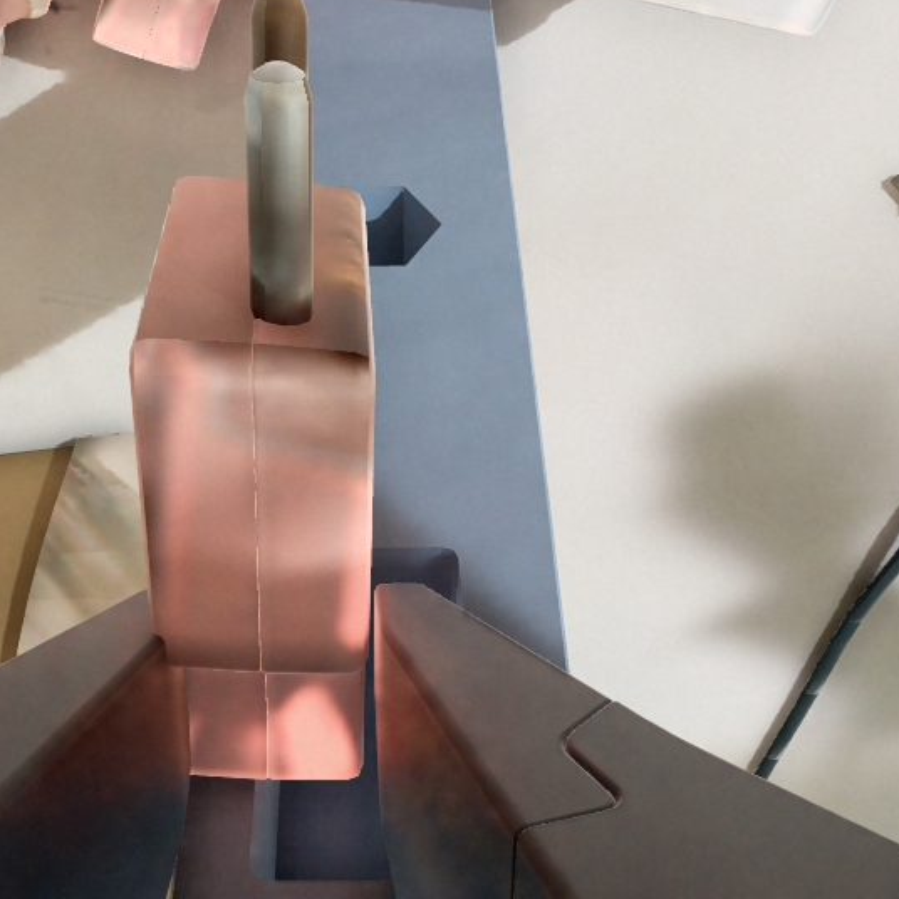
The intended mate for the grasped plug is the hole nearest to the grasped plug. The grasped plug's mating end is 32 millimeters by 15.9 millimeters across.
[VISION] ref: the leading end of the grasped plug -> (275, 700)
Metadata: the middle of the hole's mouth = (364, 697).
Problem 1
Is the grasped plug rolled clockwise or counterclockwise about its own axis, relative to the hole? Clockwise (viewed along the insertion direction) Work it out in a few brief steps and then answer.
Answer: Across its leading end, its midline runs from (188, 700) to (360, 700)
Matched to the hole, that would run from (189, 698) to (360, 702)
So it's rolled about 2° counterclockwise
So: counterclockwise
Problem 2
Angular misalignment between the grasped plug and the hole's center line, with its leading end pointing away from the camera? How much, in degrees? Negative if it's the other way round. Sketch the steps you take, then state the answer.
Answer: Leading end at (275, 700)
50 mm back along its center line: (269, 166)
If it were straight, that would be at (220, 265)
The difference has a component of 115.1 px farther from the camera
At about 9.17 px/mm, that's 115.1 / 9.17 = 12.6 mm
Its back end leans asin(12.6 / 50) = 15° that way, so its leading end points closer to the camera
So: -15
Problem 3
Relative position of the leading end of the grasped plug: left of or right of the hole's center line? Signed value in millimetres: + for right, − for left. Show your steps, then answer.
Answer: Leading end at (275, 700), hole at (364, 697)
Gap along the axis ≈ 3.5 mm
Pushed straight in, it lands at (277, 721)
Its miss has a component of 88.3 px left
Scale that way ≈ 10.94 px/mm
Offset = 88.3 / 10.94 = 8.1 mm
So: -8.1
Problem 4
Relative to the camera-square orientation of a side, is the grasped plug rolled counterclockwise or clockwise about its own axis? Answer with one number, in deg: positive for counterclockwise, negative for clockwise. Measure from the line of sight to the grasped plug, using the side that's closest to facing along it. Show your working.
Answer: Across its leading end, its midline runs from (188, 700) to (360, 700)
Square to the camera, that would run from (188, 703) to (360, 698)
So it's rolled about 2° clockwise
So: -2
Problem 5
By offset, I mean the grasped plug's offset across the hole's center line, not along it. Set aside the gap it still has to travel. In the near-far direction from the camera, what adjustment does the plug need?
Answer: Move it farther from the camera.
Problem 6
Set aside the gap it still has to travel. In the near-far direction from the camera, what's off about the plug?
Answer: It's too near the camera.
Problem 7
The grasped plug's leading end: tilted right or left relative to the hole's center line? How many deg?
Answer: left, 4°
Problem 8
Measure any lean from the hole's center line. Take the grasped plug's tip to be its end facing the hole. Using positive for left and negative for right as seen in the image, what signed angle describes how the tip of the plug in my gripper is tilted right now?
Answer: 4°
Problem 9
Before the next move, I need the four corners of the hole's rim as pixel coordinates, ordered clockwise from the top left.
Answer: (270, 548), (459, 546), (478, 879), (248, 881)
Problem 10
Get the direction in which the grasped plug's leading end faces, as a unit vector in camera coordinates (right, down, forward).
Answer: [-0.03, 0.86, 0.51]
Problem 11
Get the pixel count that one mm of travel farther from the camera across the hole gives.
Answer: 9.4
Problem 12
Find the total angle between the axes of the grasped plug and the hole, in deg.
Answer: 15°
